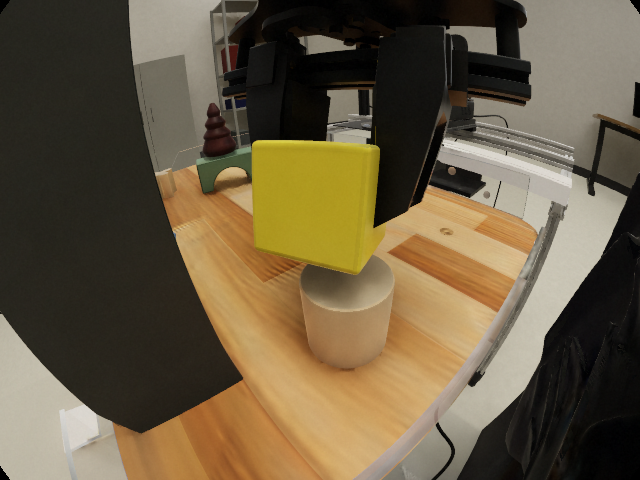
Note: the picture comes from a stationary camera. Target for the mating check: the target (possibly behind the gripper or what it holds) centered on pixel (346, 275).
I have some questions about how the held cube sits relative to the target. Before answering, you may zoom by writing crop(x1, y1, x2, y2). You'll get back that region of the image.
crop(180, 50, 460, 330)
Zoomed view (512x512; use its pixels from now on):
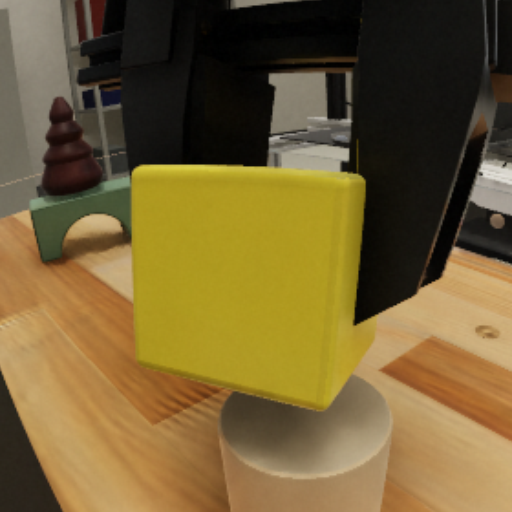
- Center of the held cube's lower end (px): (265, 355)
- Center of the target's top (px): (305, 412)
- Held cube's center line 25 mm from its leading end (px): (273, 193)
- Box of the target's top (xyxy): [217, 362, 393, 476]
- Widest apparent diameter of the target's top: 176 px
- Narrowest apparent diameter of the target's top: 113 px
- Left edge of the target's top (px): (216, 415)
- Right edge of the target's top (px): (392, 407)
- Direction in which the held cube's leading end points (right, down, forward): [-0.04, 0.93, 0.36]
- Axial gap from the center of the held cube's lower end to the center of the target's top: 9.4 mm
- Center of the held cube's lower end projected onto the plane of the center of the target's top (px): (268, 402)
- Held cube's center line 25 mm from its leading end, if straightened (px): (254, 198)
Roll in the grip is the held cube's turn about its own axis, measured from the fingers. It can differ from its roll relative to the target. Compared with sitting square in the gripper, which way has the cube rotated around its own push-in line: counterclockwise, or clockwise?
It has rotated counterclockwise, by 5.4 degrees.
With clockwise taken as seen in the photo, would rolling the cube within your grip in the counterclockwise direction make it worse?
Yes
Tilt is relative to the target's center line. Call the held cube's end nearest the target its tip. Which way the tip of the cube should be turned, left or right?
It should be turned to the right.
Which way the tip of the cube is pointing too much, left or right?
It points too much to the left.
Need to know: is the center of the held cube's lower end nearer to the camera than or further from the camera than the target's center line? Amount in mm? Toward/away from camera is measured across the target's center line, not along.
Further, 3.0 mm
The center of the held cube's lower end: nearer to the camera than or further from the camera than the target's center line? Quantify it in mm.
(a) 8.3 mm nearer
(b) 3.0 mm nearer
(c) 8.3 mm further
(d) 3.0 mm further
d
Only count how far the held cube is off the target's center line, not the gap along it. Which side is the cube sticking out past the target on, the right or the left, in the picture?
left
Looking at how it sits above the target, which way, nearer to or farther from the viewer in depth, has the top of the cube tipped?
Away from the viewer
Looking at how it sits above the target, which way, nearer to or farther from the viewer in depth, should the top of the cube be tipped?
Toward the viewer
